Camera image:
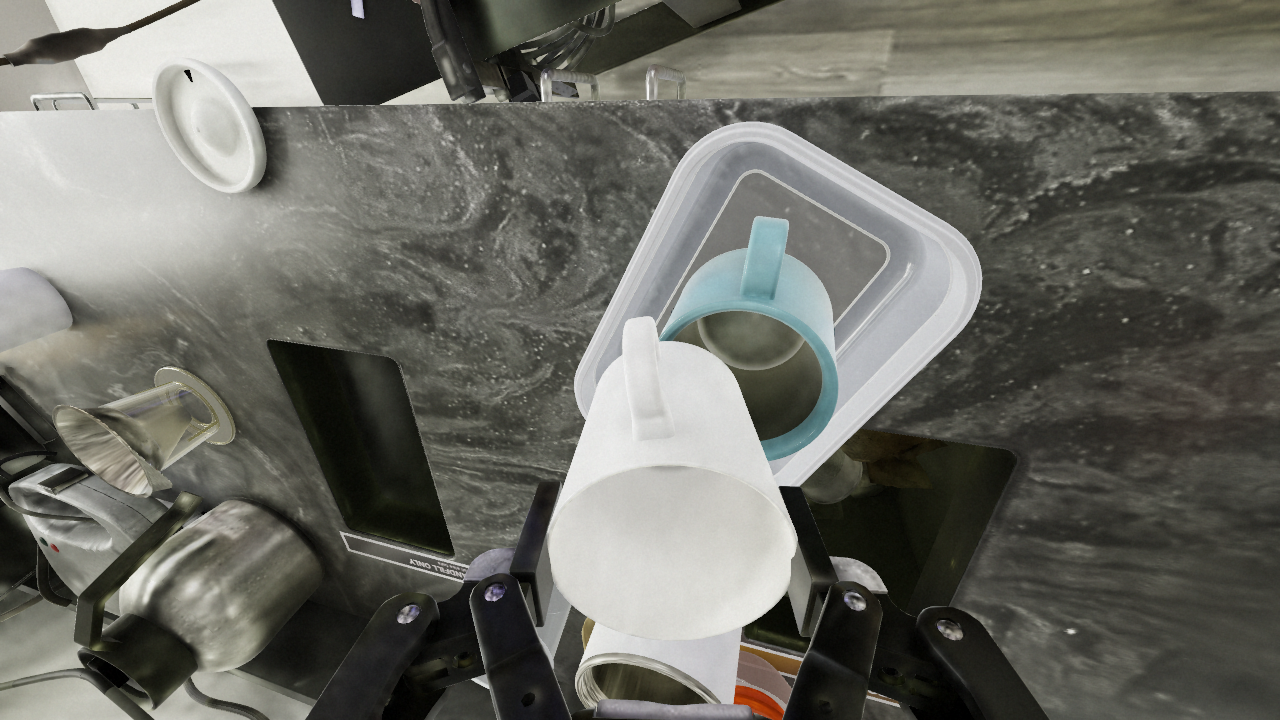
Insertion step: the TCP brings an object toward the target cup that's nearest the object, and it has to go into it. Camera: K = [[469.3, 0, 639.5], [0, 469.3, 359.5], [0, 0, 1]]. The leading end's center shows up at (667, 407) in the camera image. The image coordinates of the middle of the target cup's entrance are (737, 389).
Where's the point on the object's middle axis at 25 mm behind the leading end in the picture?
(668, 441)
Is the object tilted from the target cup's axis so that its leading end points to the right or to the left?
Left
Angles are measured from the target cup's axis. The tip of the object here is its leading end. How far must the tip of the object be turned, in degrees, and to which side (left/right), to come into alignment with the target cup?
13 degrees, right
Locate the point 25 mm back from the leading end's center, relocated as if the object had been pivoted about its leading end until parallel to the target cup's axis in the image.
(652, 441)
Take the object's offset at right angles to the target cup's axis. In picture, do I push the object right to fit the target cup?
Yes
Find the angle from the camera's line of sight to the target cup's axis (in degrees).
32
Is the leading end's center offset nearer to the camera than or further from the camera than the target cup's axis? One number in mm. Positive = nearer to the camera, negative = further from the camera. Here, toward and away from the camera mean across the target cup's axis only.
-14.5
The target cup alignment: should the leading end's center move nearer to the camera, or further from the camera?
Nearer
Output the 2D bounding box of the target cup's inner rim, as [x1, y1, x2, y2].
[654, 310, 829, 458]
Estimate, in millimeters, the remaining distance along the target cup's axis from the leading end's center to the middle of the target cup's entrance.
8.7 mm
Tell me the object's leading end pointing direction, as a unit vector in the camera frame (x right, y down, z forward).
[0.04, -0.45, 0.89]
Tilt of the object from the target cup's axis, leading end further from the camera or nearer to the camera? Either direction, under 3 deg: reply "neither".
Further
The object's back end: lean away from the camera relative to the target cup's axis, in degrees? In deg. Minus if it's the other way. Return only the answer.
-5
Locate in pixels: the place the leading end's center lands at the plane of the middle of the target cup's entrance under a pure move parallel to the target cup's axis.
(671, 397)
